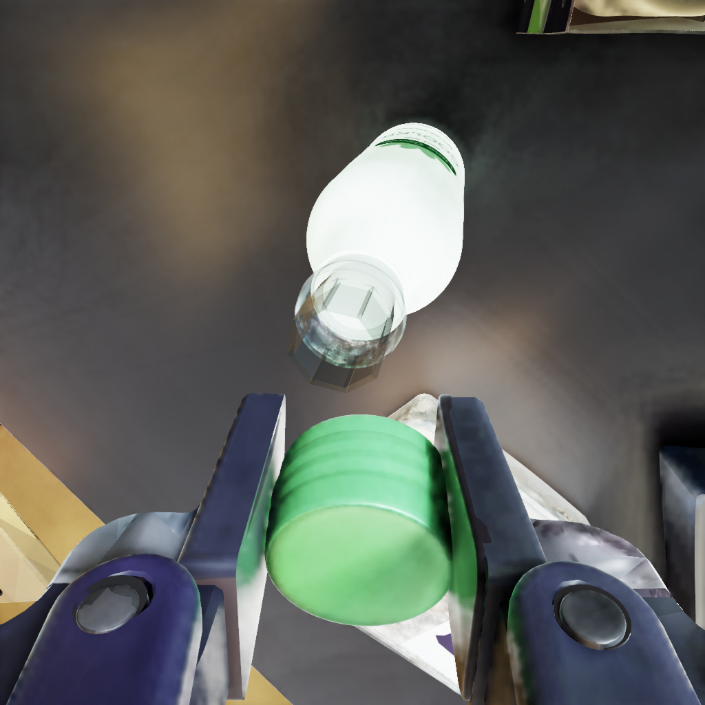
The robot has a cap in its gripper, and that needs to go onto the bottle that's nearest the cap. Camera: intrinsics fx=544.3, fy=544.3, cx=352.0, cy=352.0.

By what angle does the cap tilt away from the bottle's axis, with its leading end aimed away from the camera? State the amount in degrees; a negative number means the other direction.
2
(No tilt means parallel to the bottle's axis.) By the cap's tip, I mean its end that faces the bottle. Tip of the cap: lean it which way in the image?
Right
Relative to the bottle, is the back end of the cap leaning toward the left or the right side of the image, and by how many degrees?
Toward the right side, 7 degrees
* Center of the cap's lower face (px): (364, 476)
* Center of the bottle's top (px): (334, 350)
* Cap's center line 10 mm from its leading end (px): (361, 525)
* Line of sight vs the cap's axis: 43°
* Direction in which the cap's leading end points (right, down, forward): [0.06, -0.50, 0.86]
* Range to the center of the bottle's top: 11.2 cm
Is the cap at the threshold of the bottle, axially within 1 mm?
No
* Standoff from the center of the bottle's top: 32 mm
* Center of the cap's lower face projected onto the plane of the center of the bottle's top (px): (391, 370)
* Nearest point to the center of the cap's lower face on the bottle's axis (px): (290, 450)
